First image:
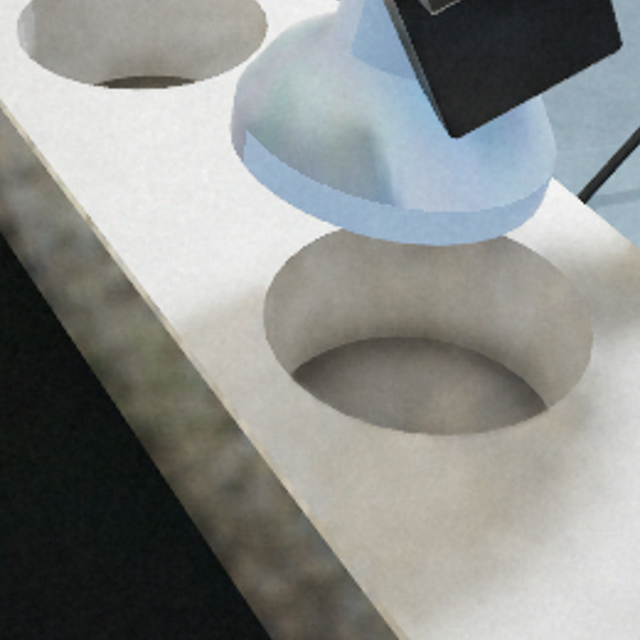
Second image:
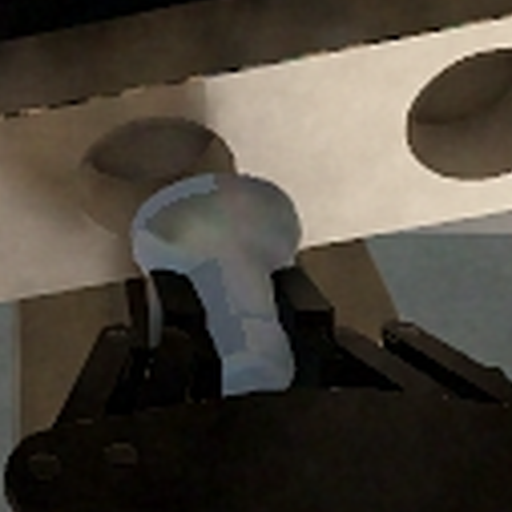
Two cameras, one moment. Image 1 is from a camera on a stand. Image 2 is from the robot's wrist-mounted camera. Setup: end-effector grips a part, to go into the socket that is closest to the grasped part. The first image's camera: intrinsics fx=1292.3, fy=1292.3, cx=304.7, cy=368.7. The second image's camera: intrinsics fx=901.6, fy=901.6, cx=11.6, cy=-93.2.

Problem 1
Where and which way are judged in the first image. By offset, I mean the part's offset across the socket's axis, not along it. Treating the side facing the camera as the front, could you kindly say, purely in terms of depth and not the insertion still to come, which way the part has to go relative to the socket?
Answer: Toward the front

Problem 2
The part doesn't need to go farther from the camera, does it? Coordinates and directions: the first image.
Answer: No, it doesn't.

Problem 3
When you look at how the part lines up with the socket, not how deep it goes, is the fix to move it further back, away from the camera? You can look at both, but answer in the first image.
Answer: No

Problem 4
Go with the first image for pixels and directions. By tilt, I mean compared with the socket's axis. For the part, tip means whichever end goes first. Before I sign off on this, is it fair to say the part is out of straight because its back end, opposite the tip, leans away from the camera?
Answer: Yes

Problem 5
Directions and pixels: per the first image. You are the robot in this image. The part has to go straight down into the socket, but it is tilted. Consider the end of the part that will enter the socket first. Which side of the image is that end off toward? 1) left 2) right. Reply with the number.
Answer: 1

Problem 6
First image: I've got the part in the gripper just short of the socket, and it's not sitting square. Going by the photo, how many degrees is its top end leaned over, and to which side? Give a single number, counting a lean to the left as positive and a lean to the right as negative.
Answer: -8°

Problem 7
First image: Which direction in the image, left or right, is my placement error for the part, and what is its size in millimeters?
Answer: Left, 6.2 mm

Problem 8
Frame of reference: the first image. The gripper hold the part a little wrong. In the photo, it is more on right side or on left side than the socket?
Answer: Left side
